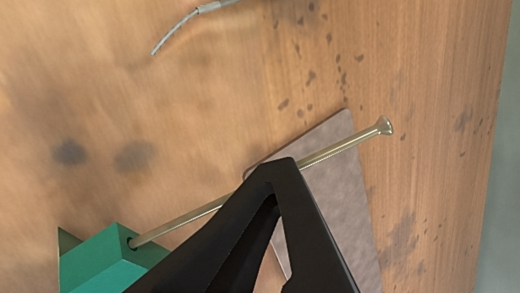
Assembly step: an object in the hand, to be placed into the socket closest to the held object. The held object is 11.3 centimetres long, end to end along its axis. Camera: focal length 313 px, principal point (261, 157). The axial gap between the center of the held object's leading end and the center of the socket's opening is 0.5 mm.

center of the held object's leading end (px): (131, 244)
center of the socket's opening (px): (132, 244)
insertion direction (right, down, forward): [-0.85, 0.53, 0.00]
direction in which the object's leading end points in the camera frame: [-0.89, 0.43, 0.17]
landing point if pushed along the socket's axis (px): (130, 245)
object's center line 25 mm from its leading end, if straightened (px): (181, 213)
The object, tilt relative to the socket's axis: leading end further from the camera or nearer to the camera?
further
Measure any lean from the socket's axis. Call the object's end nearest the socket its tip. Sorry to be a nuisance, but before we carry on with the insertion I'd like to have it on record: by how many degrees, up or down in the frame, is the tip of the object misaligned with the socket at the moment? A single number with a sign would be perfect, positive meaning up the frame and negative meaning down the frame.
+6°
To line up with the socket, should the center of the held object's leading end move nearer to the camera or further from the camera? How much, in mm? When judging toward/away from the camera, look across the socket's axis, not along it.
1.9 mm further
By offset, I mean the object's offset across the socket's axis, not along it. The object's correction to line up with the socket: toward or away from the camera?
Away
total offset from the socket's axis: 1.9 mm
